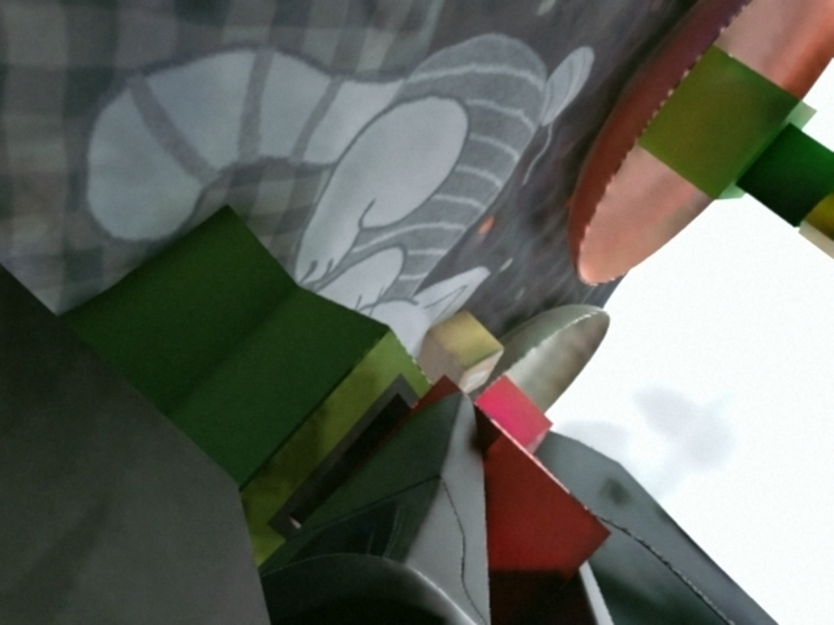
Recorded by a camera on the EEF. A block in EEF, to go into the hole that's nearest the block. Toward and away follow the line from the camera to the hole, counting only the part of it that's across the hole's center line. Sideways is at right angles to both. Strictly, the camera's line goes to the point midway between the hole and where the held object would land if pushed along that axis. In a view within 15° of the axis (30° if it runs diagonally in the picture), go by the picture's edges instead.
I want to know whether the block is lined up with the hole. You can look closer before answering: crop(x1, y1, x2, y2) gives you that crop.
crop(210, 165, 670, 625)
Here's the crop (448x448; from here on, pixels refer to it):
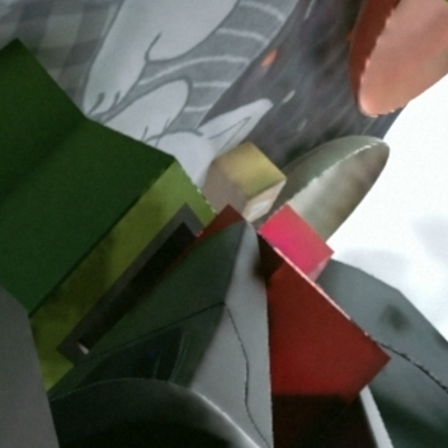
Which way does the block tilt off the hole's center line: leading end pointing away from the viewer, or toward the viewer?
Away
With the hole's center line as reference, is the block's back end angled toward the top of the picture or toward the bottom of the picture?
Down
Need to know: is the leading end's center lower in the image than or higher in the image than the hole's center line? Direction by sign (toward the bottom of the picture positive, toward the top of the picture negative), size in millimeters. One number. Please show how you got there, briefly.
Leading end at (226, 297), hole at (169, 320)
Gap along the axis ≈ 9.6 mm
Pushed straight in, it lands at (198, 279)
Its miss has a component of 50.3 px toward the top of the picture
Scale that way ≈ 4.66 px/mm
Offset = 50.3 / 4.66 = 10.8 mm
Answer: -10.8
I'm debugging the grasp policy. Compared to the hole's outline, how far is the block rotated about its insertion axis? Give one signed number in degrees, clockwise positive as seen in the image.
-7°
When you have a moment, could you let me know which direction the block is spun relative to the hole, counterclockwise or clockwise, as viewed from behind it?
Counterclockwise
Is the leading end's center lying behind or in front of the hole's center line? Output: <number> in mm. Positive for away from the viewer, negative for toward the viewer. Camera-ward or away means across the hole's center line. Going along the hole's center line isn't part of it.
0.4
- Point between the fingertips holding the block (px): (269, 289)
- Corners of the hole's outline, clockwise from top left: (183, 221), (246, 301), (156, 414), (75, 344)
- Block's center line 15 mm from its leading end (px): (251, 333)
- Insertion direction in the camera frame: [-0.62, -0.25, 0.74]
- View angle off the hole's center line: 47°
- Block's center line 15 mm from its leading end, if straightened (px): (276, 330)
